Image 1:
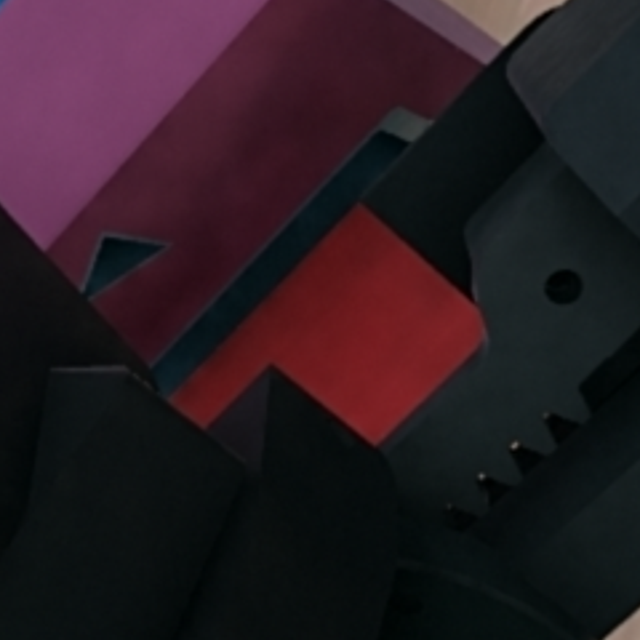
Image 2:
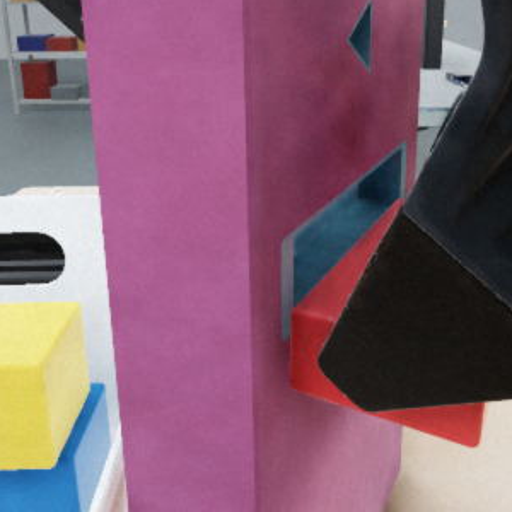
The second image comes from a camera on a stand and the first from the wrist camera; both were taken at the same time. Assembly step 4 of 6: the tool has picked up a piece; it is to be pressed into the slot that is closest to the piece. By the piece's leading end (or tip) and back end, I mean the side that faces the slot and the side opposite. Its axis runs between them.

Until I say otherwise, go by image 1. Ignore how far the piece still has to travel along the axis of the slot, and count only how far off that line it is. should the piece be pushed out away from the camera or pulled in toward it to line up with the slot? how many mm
pulled in toward the camera, 12 mm
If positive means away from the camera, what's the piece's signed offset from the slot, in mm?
+12 mm
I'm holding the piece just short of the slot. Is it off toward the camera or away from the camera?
It's off away from the camera.
